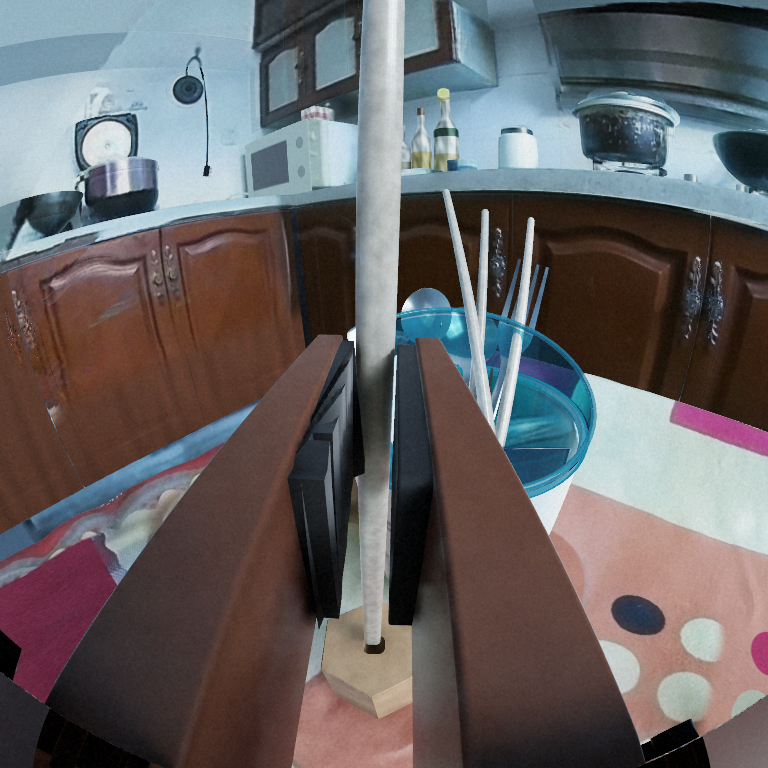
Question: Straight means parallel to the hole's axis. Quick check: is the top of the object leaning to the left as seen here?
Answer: No.

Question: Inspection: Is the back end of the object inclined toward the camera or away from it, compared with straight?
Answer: The back end is inclined 7° toward the camera.

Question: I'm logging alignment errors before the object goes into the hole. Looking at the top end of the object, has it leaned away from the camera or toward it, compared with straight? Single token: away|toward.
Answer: toward

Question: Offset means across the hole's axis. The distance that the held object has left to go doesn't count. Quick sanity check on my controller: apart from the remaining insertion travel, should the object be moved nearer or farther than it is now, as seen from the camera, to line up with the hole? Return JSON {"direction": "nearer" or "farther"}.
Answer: {"direction": "nearer"}

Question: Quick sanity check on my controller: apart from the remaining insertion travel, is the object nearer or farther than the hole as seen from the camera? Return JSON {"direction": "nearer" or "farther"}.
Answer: {"direction": "farther"}

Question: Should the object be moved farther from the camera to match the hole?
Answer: No
